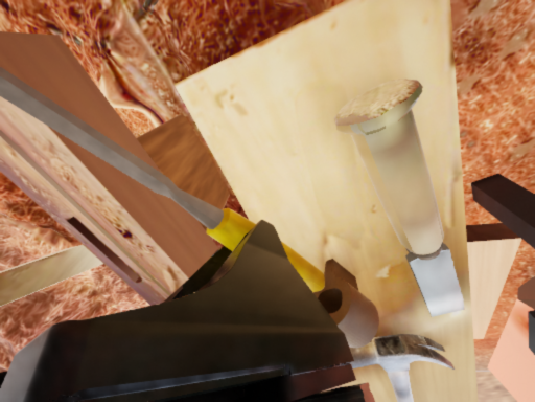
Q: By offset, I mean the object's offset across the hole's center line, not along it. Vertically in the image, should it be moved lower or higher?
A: Lower
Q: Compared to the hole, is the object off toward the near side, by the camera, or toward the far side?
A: Toward the far side, 9.2 mm.
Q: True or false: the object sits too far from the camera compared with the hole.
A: True
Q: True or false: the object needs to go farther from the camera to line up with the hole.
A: False
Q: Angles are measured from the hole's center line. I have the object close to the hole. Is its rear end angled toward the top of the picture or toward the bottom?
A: Bottom
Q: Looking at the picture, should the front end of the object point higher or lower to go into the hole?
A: lower
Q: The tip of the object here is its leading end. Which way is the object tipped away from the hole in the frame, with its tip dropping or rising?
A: rising
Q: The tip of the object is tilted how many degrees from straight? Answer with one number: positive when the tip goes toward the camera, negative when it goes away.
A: -15°
